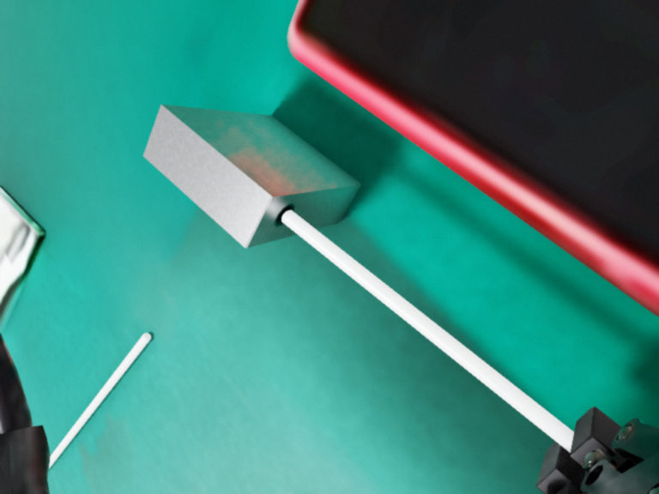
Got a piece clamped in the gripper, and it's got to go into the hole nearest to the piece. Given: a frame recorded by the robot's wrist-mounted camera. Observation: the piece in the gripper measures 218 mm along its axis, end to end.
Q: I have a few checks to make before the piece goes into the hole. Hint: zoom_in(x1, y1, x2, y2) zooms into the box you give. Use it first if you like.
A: zoom_in(260, 180, 360, 280)
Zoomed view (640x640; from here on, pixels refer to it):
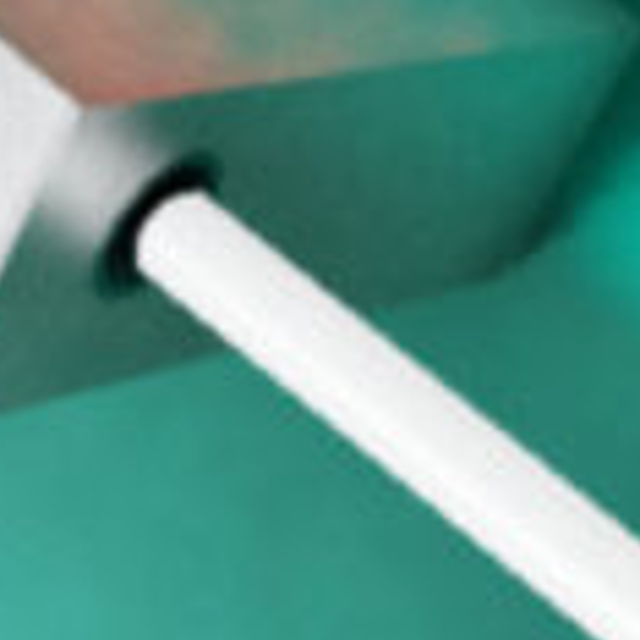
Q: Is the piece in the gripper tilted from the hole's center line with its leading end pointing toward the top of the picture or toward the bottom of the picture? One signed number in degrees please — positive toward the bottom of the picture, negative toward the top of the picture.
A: 1
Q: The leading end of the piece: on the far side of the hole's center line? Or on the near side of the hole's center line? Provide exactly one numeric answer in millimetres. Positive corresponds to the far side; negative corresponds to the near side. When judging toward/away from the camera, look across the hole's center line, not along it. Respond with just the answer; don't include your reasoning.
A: -2.5
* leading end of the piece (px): (162, 224)
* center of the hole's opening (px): (157, 226)
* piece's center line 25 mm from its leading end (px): (556, 540)
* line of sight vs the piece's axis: 67 degrees
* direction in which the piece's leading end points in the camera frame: [-0.75, -0.59, 0.29]
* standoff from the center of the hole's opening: 1.3 mm
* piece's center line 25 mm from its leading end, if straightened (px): (547, 549)
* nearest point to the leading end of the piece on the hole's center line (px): (175, 241)
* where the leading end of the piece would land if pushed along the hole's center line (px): (143, 209)
